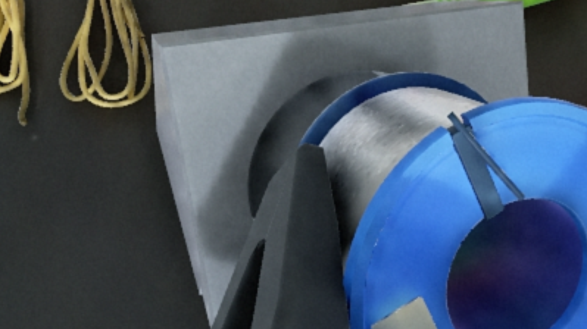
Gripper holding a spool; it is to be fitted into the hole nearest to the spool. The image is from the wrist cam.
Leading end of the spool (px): (407, 193)
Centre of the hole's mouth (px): (360, 179)
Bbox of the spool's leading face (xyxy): [283, 71, 512, 309]
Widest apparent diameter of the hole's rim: 221 px
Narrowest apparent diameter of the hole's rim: 200 px
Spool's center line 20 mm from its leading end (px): (453, 227)
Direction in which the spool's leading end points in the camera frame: [-0.42, -0.18, 0.89]
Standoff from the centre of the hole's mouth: 24 mm
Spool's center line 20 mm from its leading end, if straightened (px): (453, 226)
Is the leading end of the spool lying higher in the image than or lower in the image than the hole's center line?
Higher
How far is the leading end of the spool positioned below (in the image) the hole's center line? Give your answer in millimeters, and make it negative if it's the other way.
-3
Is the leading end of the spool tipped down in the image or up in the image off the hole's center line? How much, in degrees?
0.7° up
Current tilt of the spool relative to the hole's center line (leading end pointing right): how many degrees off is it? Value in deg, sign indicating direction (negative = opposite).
0.4
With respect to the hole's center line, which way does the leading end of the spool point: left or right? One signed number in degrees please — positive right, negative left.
0.4
